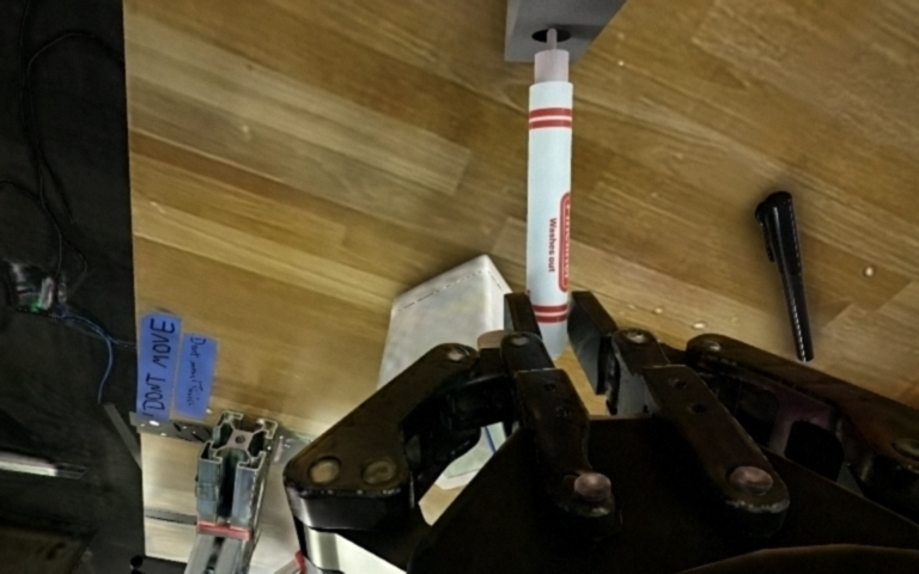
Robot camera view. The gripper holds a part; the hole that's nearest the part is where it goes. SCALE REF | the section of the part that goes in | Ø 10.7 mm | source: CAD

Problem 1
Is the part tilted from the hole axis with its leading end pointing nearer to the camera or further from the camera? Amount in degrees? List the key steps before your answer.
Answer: If it were straight, the part would be seen about 72° from end-on
It's seen about 73° from end-on
Its tail end leans 73 - 72 = 1° further from the camera, so its leading end points nearer to the camera
=> 1° nearer
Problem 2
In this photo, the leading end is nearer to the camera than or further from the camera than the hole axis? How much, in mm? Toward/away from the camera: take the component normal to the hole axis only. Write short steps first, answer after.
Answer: Leading end at [552, 28], hole at [551, 36]
Gap along the axis ≈ 0.0 mm
Pushed straight in, it lands at [552, 28]
Its miss has a component of 7.7 px nearer to the camera
Scale that way ≈ 1.06 px/mm
Offset = 7.7 / 1.06 = 7.3 mm
=> 7.3 mm nearer
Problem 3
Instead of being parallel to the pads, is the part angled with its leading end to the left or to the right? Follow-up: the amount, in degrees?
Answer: 1° right
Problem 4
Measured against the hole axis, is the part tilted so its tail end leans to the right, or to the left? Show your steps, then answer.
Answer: Leading end at [552, 28]
50 mm back along its center line: [548, 186]
If it were straight, that would be at [539, 186]
The difference has a component of 9.2 px to the right
At about 2.93 px/mm, that's 9.2 / 2.93 = 3.1 mm
Its tail end leans asin(3.1 / 50) = 4° that way, so its leading end points to the left
=> right
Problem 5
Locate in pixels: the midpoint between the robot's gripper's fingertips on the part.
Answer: [543, 316]
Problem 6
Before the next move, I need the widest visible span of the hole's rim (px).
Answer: 40
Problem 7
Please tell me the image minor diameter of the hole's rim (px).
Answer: 14
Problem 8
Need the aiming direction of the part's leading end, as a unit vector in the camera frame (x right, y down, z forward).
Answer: [-0.02, -0.98, -0.20]
